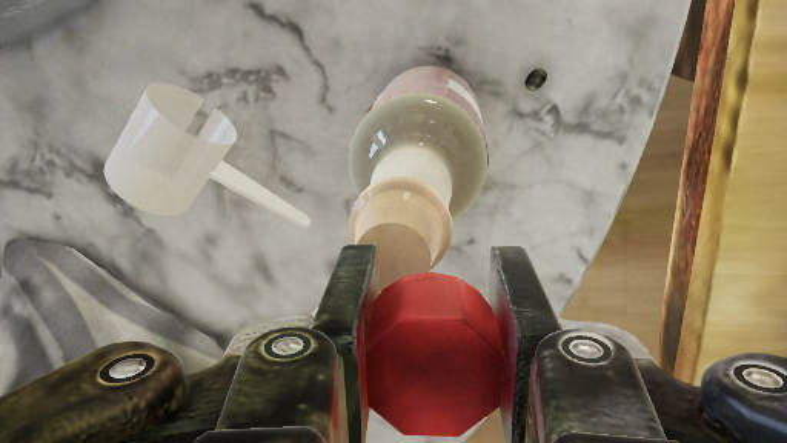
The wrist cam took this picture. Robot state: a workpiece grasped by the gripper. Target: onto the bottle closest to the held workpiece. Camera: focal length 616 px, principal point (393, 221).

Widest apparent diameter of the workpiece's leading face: 131 px
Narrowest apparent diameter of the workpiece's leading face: 112 px
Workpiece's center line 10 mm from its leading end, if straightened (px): (428, 360)

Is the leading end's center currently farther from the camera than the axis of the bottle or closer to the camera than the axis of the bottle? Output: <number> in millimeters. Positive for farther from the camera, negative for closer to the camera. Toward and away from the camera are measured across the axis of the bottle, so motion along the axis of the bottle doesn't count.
+0.3
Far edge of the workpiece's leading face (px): (420, 383)
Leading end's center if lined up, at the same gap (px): (377, 319)

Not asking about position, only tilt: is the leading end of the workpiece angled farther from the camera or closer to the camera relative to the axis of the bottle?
Closer

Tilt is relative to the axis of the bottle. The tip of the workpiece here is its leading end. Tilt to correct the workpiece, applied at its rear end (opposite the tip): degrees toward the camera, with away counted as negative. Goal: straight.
2°
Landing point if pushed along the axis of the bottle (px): (435, 268)
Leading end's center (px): (430, 330)
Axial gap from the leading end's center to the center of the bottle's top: 27.7 mm
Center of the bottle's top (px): (392, 259)
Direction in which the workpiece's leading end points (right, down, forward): [0.04, -0.38, 0.92]

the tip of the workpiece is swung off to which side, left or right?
left

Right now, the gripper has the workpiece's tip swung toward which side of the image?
Left
